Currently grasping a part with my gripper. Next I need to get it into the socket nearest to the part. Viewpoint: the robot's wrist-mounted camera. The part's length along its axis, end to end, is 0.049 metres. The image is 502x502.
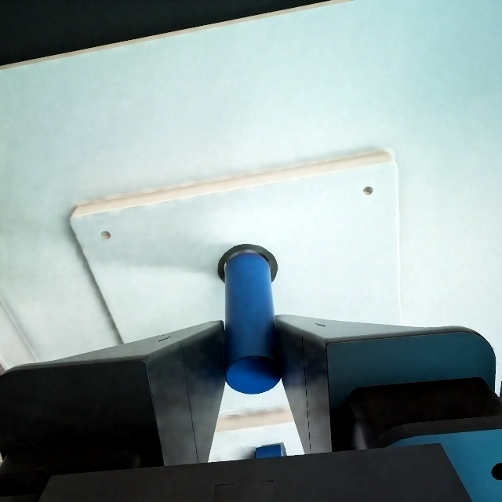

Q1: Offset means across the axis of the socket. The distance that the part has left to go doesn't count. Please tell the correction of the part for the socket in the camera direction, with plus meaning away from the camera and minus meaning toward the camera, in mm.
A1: +2 mm
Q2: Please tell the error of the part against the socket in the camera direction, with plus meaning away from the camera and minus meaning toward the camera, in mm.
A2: -2 mm
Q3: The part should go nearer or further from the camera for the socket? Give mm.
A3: Further, 2 mm.
